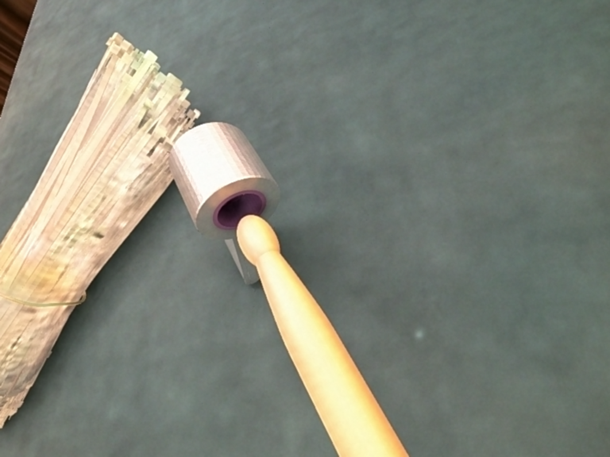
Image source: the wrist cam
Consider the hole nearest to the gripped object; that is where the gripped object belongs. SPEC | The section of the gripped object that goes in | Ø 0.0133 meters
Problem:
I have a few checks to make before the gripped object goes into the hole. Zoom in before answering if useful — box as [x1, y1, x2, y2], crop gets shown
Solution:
[200, 170, 330, 300]
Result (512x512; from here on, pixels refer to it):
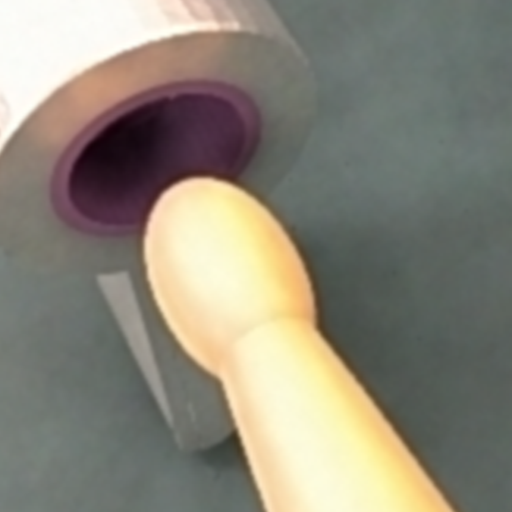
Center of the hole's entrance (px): (159, 161)
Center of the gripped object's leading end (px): (182, 193)
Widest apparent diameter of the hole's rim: 191 px
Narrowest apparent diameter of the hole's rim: 111 px
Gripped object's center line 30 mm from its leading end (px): (318, 445)
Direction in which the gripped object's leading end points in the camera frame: [-0.47, -0.73, 0.50]
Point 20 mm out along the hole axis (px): (247, 320)
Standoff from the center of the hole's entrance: 4.3 mm
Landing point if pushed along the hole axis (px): (164, 161)
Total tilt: 3°
